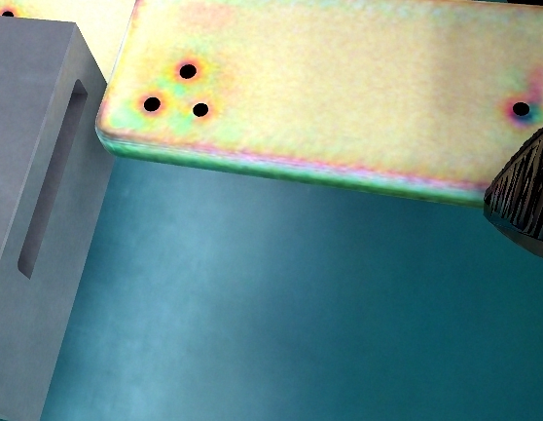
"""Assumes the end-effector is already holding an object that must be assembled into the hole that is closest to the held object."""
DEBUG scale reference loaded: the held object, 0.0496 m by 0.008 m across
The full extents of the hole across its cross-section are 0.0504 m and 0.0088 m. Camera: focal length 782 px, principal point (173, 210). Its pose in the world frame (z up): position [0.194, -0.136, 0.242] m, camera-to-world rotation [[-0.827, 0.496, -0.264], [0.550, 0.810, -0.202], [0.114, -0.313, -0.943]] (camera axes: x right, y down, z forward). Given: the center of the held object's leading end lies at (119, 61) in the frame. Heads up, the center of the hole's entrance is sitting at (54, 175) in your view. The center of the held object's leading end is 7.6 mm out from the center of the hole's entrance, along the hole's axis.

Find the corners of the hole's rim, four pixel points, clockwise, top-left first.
(77, 75), (88, 94), (30, 279), (15, 267)

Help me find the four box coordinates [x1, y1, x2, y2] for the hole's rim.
[15, 75, 88, 279]

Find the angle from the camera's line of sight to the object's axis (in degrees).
69

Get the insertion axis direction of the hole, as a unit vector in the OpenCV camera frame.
[-0.95, -0.14, 0.27]

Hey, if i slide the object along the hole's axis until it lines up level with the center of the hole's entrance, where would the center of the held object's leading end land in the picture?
(92, 58)

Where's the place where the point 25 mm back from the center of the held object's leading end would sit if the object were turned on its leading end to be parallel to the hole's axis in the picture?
(215, 70)

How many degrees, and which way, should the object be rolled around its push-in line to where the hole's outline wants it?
2° counterclockwise.

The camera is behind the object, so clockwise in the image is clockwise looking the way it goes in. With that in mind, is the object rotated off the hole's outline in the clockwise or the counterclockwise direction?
It's rotated off in the clockwise direction.

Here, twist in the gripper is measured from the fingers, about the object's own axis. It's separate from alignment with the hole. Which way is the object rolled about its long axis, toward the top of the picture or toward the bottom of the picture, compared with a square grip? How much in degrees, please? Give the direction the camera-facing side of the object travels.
1° up

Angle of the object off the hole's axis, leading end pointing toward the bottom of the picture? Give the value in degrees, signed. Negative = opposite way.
0

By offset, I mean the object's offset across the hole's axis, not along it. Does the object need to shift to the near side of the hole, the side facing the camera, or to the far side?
near

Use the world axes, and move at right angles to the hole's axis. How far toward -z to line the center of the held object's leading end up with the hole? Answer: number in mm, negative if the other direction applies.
-0.6

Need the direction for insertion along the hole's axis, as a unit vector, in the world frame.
[0.64, -0.70, -0.32]

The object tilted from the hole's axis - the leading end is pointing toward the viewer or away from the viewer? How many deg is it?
0°

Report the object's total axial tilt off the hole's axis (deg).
1
